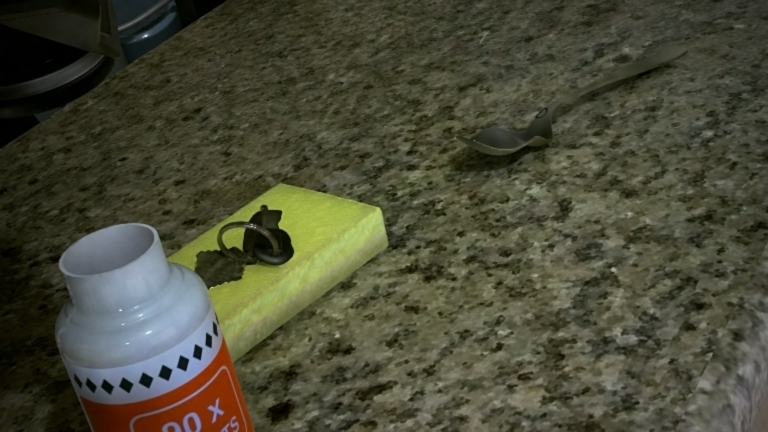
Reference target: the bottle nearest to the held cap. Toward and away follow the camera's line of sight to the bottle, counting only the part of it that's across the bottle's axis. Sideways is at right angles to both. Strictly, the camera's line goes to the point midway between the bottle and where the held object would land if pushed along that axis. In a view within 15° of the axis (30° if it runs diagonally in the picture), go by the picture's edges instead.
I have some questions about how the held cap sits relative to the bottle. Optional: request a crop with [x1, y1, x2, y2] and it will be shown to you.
[0, 0, 420, 420]
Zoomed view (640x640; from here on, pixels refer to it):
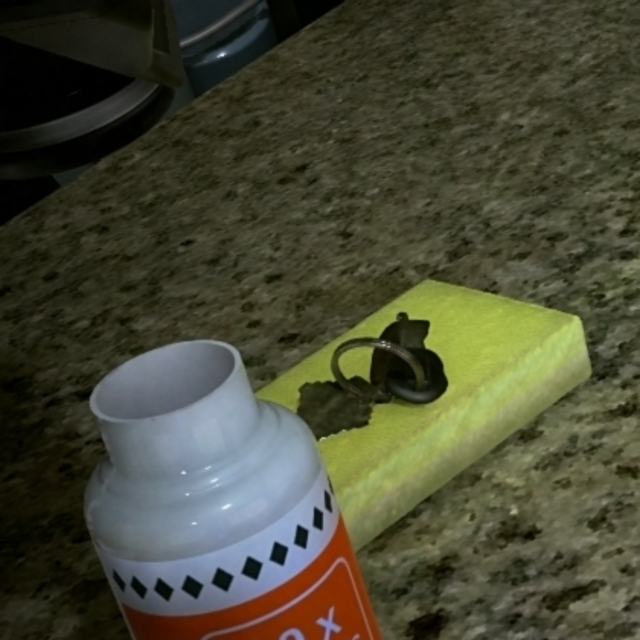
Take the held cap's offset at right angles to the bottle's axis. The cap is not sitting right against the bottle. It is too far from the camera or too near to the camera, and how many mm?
Too near to the camera, by 11.7 mm.
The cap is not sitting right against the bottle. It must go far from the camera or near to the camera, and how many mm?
Far from the camera, by 11.7 mm.
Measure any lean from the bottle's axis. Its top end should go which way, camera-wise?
Away from the camera.
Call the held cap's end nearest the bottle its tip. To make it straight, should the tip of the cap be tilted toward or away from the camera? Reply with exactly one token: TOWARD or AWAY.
TOWARD
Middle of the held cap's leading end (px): [70, 122]
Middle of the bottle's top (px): [165, 379]
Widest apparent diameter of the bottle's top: 160 px
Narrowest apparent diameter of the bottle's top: 68 px
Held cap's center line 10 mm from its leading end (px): [49, 73]
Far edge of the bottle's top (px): [154, 348]
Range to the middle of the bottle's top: 38.2 cm
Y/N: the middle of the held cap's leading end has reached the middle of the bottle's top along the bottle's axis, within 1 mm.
No
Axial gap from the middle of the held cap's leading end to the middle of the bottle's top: 61.4 mm
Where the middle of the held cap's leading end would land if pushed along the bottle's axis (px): [174, 404]
